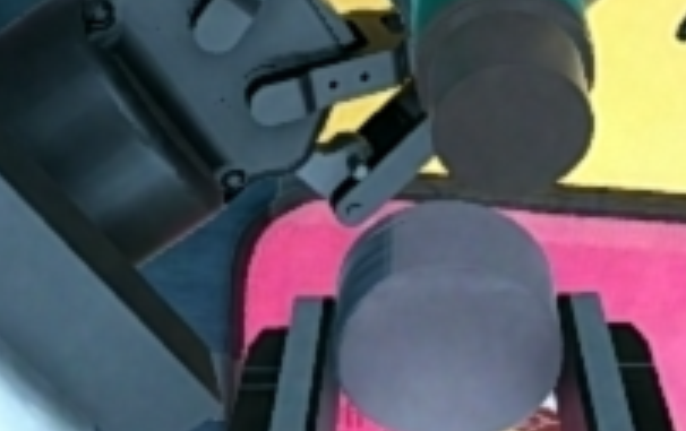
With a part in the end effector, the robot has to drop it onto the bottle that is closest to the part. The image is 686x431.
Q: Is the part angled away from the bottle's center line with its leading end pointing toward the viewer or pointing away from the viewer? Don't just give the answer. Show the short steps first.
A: If it were straight, the part would be seen about 44° from end-on
It's seen about 37° from end-on
Its tail end leans 44 - 37 = 7° toward the viewer, so its leading end points away from the viewer
Answer: Away
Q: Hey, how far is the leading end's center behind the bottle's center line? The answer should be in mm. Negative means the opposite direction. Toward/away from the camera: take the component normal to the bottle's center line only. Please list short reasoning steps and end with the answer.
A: Leading end at [444, 290], bottle at [512, 132]
Gap along the axis ≈ 27.8 mm
Pushed straight on, it lands at [439, 193]
Its miss has a component of 53.1 px away from the viewer
Scale that way ≈ 4.0 px/mm
Offset = 53.1 / 4.0 = 13.3 mm
Answer: 13.3
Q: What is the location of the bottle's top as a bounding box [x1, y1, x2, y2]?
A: [430, 63, 593, 196]
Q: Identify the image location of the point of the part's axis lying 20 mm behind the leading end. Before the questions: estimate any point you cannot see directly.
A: [447, 363]
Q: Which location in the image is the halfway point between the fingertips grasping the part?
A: [446, 356]
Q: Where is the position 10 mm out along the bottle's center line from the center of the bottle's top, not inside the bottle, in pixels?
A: [517, 164]
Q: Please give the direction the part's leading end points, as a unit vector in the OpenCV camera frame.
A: [0.01, -0.51, 0.86]
